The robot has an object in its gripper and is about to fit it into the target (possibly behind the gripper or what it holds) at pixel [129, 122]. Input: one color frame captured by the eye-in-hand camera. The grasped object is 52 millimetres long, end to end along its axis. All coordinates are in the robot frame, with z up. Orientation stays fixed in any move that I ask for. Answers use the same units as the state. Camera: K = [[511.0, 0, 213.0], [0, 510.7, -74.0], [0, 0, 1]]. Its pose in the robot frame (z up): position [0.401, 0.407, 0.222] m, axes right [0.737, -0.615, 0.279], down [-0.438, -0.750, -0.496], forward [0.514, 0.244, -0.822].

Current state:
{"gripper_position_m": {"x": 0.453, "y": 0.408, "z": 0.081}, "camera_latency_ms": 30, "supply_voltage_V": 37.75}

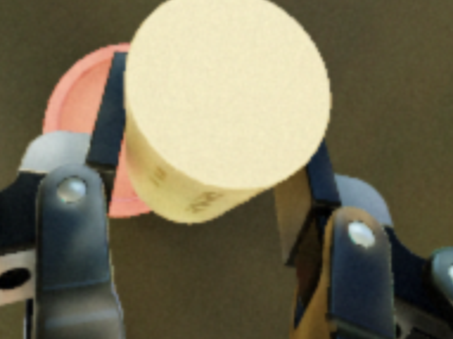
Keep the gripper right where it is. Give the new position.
{"x": 0.453, "y": 0.408, "z": 0.081}
